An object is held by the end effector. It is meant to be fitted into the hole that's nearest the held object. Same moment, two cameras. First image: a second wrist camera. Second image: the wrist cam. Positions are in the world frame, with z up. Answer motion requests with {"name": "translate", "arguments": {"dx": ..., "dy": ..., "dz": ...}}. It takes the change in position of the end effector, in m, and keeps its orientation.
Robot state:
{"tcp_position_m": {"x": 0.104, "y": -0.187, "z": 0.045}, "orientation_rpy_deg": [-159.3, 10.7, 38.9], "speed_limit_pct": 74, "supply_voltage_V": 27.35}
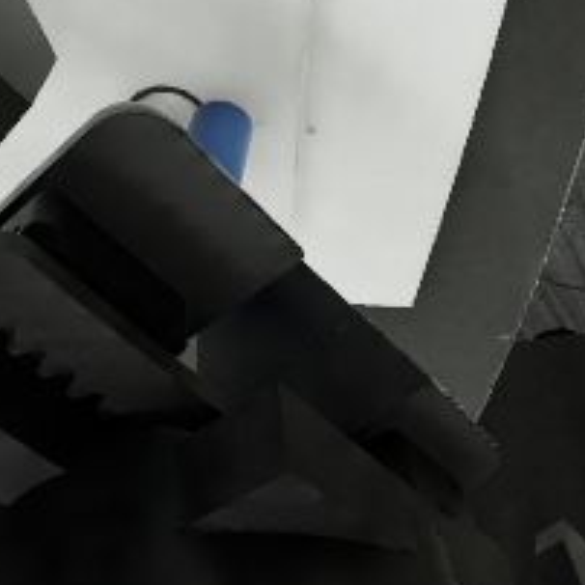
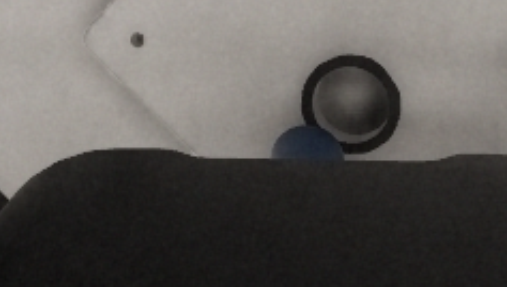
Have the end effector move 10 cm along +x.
{"name": "translate", "arguments": {"dx": 0.100, "dy": 0.000, "dz": 0.000}}
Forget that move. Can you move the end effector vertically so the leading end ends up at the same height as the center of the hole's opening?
{"name": "translate", "arguments": {"dx": 0.000, "dy": 0.000, "dz": -0.004}}
